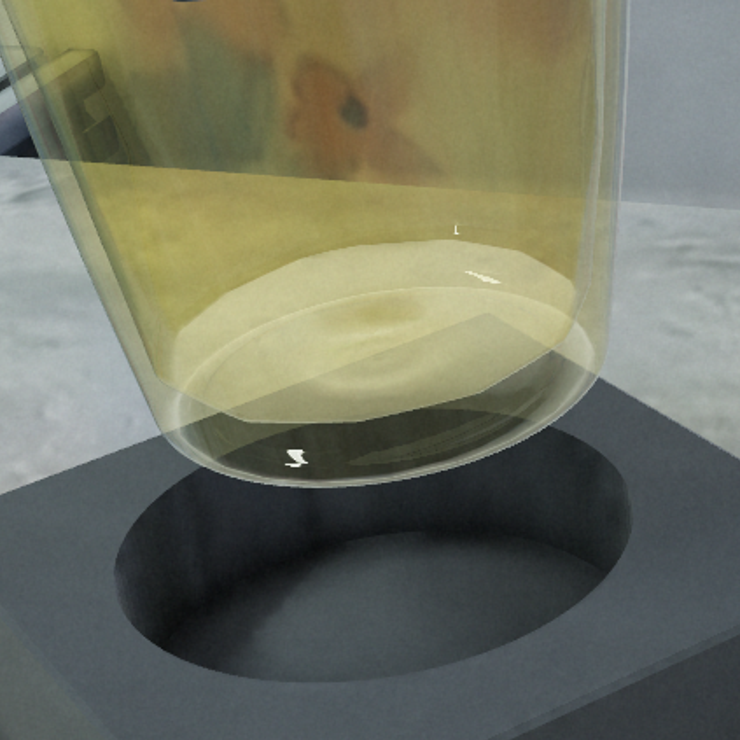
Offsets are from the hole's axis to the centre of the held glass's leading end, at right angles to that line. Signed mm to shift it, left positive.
5 mm
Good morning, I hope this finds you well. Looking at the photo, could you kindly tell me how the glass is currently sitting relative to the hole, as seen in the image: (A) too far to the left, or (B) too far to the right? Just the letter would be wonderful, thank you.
B
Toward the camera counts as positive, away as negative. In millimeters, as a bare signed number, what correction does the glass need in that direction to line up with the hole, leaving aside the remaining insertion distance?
12
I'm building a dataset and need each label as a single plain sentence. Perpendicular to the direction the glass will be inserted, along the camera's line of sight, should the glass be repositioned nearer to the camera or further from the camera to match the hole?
It should be repositioned nearer to the camera.
